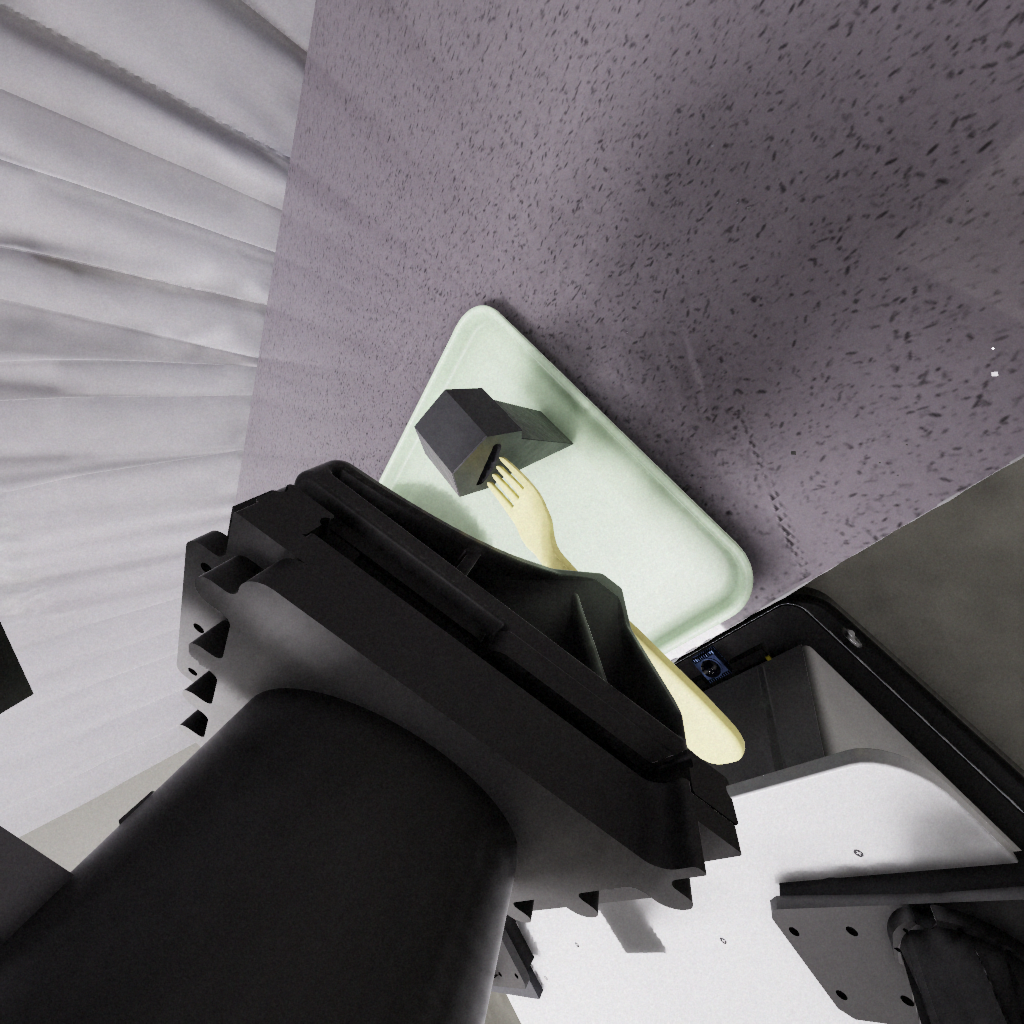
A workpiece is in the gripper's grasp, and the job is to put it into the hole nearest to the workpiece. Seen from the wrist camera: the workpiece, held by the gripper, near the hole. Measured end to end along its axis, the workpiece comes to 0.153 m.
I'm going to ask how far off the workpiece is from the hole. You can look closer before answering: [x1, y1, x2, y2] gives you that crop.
[420, 380, 610, 570]
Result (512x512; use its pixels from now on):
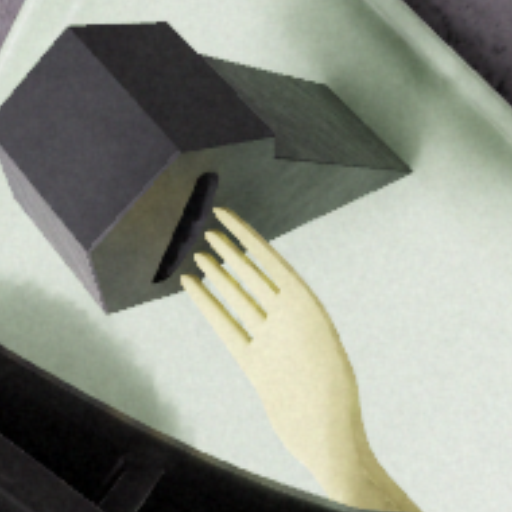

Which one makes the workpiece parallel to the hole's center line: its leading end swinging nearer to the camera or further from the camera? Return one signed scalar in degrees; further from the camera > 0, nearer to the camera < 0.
0

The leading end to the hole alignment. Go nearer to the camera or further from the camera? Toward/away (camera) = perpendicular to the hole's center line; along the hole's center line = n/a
nearer

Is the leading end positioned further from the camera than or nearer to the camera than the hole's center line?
further
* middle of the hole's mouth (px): [188, 228]
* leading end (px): [202, 242]
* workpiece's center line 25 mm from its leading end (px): [282, 333]
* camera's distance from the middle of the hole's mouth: 17.4 cm
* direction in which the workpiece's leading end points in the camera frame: [-0.62, -0.72, 0.33]
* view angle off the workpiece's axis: 64°

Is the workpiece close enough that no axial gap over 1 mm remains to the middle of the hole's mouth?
yes
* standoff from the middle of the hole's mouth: 0.7 mm
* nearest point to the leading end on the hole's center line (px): [191, 231]
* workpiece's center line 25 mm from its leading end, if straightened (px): [282, 334]
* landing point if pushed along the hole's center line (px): [200, 239]
